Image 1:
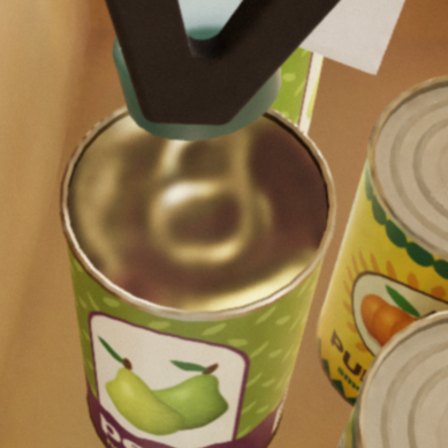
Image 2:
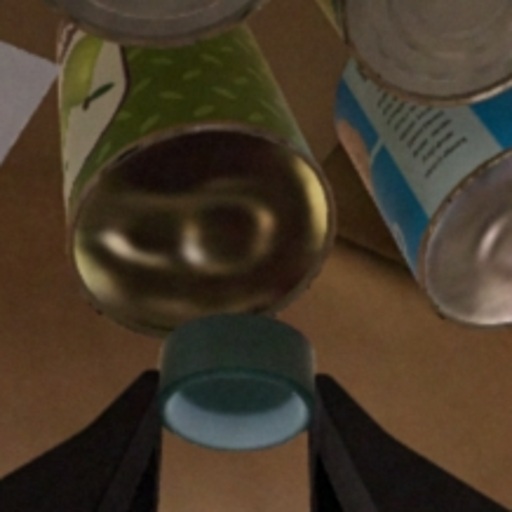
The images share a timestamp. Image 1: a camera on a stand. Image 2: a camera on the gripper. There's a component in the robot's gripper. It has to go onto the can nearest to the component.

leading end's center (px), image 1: x=202, y=87
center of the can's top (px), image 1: x=197, y=199
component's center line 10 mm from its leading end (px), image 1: x=193, y=41
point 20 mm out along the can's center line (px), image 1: x=201, y=139
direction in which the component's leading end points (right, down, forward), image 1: [0.19, 0.67, 0.72]
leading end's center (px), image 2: x=237, y=359
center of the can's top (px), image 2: x=202, y=238
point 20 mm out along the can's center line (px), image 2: x=220, y=302
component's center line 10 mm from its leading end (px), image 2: x=236, y=407
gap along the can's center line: 35.3 mm
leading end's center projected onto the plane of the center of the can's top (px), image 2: x=204, y=239
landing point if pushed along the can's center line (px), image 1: x=196, y=201
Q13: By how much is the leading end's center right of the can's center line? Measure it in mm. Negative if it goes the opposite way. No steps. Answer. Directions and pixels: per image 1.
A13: -0.3
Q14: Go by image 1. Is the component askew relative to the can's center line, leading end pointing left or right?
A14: right
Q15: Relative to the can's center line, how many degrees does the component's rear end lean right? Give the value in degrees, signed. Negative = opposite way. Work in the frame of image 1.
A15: -12
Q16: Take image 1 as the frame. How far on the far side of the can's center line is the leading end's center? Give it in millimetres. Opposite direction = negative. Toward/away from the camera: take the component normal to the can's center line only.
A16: -0.4
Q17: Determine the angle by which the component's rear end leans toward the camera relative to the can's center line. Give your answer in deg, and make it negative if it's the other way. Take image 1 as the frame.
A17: -10
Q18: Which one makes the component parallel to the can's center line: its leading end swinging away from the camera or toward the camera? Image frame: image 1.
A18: away
